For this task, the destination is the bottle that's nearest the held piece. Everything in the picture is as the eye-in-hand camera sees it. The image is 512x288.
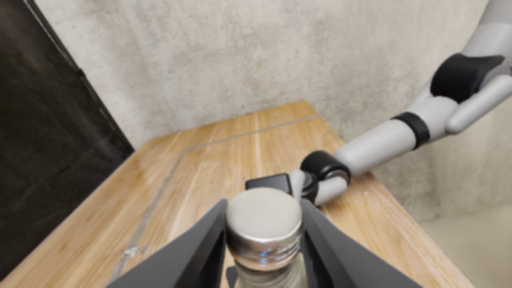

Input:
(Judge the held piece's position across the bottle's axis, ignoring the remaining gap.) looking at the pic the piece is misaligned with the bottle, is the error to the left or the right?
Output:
to the right
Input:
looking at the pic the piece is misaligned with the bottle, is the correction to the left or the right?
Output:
to the left
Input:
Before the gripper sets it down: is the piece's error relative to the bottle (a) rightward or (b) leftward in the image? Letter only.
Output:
a
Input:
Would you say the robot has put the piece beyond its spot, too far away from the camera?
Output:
No
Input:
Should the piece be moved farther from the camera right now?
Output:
Yes
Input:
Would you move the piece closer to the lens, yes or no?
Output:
No
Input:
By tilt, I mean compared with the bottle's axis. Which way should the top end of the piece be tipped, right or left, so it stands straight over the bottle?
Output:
It should be tipped left.
